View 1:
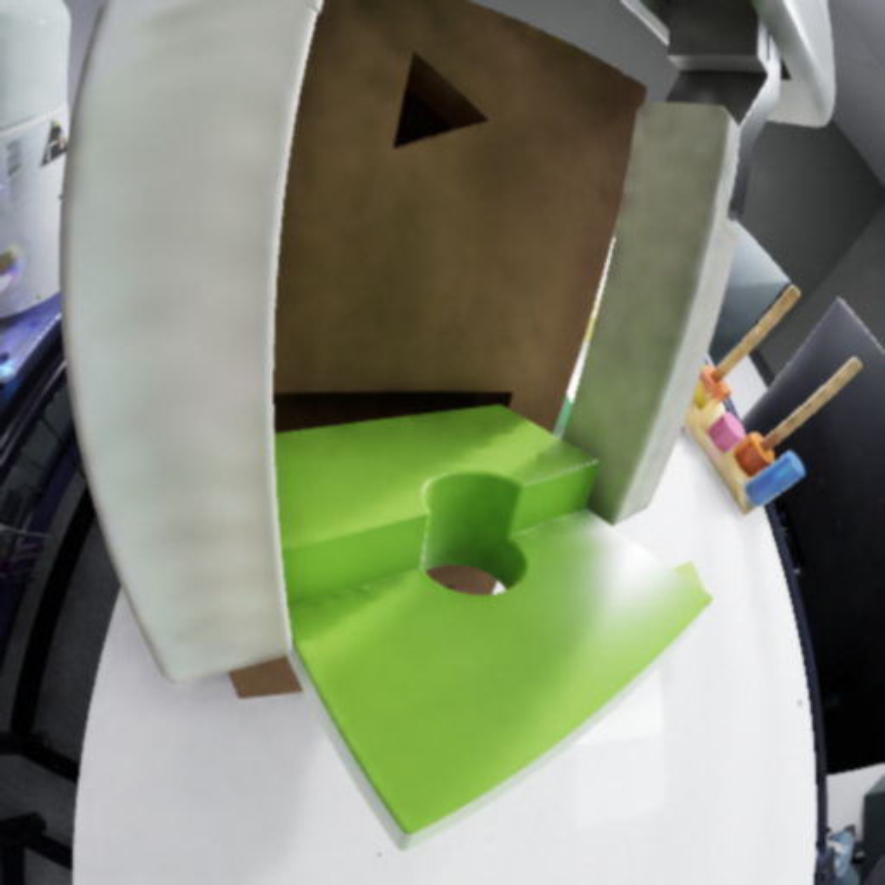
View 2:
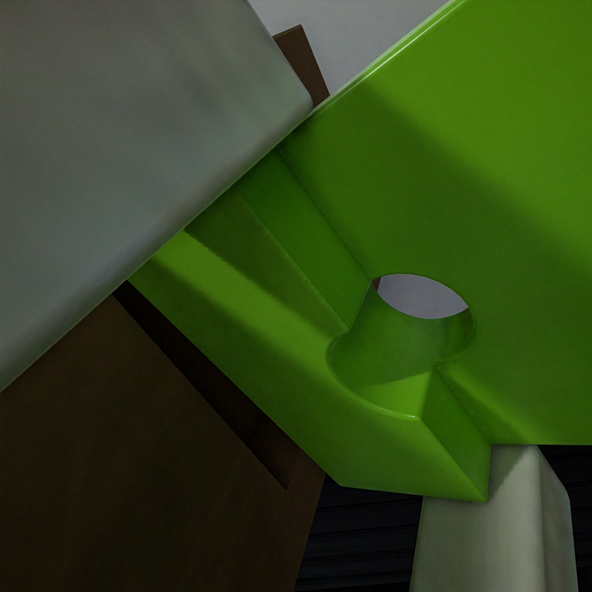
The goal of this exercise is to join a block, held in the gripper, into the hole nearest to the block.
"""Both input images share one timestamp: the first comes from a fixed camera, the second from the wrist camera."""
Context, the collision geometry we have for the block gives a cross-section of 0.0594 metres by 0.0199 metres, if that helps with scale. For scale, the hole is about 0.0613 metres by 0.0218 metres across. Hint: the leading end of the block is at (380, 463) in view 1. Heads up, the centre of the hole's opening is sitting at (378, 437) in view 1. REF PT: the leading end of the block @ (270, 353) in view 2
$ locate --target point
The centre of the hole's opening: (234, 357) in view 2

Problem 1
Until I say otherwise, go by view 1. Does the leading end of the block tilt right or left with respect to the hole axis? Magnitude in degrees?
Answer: left, 13°
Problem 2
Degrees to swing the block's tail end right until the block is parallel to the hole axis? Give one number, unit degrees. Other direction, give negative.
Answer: -13
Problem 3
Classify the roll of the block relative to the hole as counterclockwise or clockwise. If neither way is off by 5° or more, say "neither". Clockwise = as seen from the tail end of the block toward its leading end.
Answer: neither
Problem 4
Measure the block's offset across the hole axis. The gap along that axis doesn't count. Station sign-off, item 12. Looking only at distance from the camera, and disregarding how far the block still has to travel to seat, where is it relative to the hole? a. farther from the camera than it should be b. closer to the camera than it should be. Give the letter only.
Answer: a
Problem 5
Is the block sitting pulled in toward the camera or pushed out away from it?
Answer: Pushed out away from the camera, 0.6 mm.
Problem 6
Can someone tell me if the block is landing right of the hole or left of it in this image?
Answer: It's landing left of it.
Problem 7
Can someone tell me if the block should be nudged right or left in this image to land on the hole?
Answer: It should be nudged right.
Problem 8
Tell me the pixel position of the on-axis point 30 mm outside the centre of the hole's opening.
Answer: (426, 535)
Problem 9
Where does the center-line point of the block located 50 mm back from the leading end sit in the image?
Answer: (564, 641)
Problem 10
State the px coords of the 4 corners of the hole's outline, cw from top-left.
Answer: (228, 394), (513, 392), (490, 469), (235, 488)
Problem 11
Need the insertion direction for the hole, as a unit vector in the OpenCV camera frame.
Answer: [-0.37, -0.53, 0.76]
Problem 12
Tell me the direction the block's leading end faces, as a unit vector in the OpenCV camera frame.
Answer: [-0.56, -0.42, 0.71]
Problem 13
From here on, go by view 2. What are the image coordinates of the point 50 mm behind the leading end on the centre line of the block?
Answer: (577, 284)
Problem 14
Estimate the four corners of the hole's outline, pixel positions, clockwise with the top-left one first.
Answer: (87, 267), (172, 197), (315, 407), (286, 491)
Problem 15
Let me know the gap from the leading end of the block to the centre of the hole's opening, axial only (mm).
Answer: 7.5 mm
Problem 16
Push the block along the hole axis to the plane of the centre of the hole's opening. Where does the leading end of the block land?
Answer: (241, 356)
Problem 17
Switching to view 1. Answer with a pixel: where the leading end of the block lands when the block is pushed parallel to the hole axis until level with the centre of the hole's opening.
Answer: (371, 443)
